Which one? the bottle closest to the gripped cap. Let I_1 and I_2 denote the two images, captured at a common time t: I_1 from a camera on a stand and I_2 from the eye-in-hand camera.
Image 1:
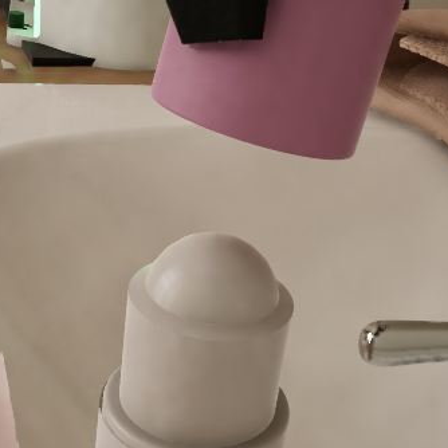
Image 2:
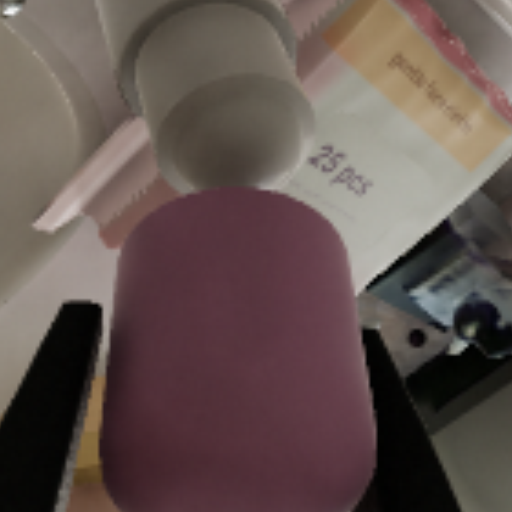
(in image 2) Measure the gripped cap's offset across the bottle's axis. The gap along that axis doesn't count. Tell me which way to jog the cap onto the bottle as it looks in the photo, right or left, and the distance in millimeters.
Right, 7.8 millimeters

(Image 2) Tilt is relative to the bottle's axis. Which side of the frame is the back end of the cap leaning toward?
Left

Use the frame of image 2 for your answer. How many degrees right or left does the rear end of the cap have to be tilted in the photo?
11° right.

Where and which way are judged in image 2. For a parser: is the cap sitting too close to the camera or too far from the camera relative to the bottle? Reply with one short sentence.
It is too close to the camera.

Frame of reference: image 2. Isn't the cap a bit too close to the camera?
Yes

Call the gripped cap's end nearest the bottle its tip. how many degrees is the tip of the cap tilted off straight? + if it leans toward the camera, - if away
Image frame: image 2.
-7°

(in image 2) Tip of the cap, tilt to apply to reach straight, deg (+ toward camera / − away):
7°
